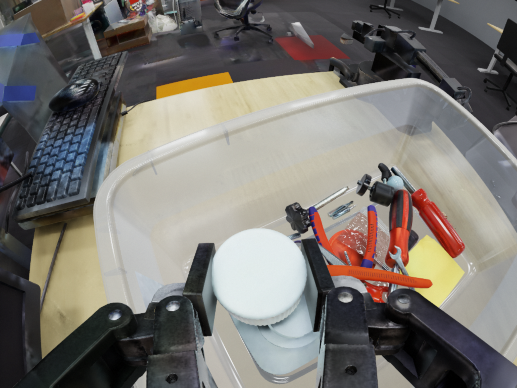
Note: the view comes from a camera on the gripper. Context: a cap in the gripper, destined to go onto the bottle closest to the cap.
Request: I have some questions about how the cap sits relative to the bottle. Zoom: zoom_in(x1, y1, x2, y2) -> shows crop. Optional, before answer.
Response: zoom_in(120, 150, 340, 370)
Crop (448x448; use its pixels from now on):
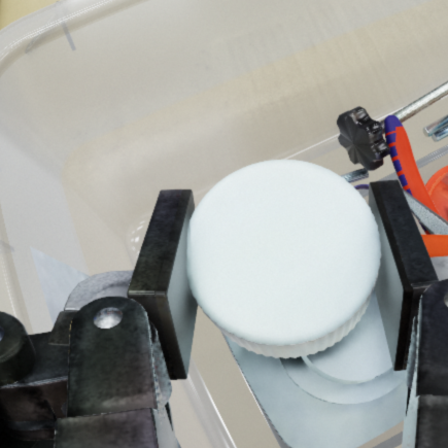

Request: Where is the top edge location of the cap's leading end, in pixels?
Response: (286, 193)

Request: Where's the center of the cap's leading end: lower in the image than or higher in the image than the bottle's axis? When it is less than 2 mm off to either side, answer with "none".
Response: higher

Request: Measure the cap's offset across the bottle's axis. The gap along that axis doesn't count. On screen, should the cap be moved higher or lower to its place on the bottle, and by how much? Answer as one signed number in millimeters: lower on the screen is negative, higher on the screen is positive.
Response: -11.2 mm

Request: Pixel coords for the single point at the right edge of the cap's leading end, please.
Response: (374, 269)

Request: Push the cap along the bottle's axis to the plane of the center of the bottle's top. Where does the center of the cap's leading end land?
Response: (286, 280)

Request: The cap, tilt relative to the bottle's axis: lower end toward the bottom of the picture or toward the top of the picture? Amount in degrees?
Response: 1° up

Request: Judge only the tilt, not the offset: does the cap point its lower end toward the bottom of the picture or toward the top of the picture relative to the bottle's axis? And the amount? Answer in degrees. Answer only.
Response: 1° up

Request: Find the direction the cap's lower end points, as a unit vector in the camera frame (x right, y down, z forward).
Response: [0.06, 0.57, 0.82]

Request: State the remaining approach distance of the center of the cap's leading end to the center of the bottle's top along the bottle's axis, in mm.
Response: Unclear from nearly end-on: roughly 2 to 16 mm. A look from the side would help.

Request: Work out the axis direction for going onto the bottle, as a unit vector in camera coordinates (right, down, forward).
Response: [0.00, 0.58, 0.81]

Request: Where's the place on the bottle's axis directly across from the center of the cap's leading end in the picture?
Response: (358, 318)

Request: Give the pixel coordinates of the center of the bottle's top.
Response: (354, 323)

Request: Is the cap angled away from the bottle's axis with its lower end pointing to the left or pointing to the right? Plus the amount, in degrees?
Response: 4° right

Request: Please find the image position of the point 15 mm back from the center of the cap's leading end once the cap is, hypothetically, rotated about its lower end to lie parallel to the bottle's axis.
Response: (287, 252)

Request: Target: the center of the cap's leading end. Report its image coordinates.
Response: (286, 272)

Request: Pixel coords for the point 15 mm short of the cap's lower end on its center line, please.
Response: (282, 253)
